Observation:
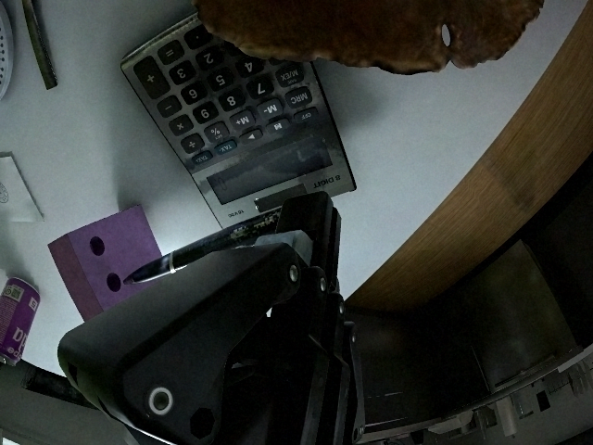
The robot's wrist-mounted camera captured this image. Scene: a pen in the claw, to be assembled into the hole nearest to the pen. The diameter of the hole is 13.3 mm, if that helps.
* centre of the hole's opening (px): [113, 282]
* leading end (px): [124, 282]
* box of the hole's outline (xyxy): [106, 272, 121, 291]
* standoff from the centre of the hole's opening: 11.4 mm
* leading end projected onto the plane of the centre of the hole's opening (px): [114, 285]
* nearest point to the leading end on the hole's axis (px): [124, 279]

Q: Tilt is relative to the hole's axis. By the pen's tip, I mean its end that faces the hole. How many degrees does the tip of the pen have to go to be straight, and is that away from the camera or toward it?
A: 6°, toward the camera

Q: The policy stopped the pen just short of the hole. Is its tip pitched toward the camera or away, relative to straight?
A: Its tip is pitched away from the camera.

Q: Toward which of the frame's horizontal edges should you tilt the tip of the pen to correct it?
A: Toward the top edge

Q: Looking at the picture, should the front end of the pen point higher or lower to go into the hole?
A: higher

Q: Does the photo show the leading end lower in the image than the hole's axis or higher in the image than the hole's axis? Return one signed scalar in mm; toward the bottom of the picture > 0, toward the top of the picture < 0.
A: 2.0

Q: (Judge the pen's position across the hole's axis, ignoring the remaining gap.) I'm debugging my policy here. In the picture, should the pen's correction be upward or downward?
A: Upward

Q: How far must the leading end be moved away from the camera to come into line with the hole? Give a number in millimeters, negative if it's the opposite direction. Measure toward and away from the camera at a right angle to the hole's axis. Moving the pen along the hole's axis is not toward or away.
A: 0.2
